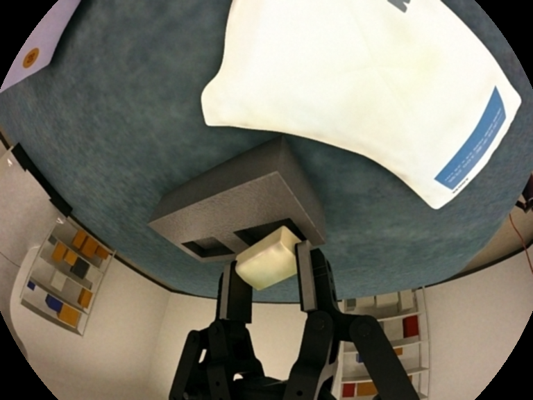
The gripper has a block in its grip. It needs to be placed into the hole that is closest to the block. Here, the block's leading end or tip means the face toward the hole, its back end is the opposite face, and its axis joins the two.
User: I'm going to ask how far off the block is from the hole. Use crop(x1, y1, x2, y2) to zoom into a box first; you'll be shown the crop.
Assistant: crop(210, 180, 350, 320)
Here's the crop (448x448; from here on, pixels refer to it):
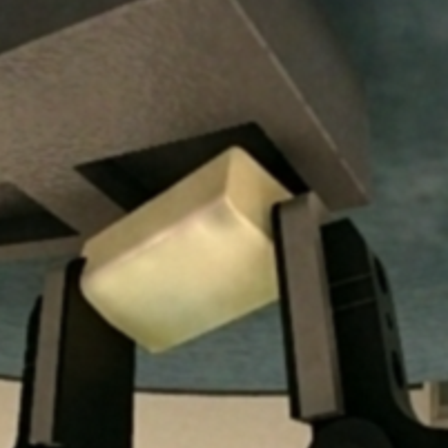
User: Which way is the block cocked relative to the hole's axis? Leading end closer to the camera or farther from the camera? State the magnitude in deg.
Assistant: 18 degrees farther
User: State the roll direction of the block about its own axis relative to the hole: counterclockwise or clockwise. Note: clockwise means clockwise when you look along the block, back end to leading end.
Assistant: counterclockwise
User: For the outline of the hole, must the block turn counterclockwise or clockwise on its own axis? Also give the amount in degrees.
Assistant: 16 degrees clockwise
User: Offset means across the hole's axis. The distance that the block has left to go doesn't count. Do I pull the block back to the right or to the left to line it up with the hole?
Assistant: left
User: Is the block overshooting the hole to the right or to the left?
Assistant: right
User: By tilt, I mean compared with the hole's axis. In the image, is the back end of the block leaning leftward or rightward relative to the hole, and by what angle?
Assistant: Leftward, 2°
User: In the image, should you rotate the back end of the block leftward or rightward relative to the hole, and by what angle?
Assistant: Rightward, 2°
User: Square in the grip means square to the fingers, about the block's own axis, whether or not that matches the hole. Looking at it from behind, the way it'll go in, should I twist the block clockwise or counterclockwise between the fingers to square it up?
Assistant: clockwise
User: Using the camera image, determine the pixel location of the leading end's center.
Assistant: x=199, y=229
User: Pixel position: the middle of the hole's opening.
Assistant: x=191, y=181
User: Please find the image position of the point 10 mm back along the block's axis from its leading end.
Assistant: x=192, y=266
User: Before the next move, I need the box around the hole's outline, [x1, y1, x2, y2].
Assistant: [70, 121, 314, 225]
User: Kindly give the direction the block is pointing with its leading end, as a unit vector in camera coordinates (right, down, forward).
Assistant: [0.15, -0.50, 0.85]
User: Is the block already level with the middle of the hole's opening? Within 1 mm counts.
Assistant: no
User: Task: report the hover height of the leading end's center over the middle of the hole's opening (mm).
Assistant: 11
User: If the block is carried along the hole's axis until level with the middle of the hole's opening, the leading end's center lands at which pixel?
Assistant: x=205, y=181
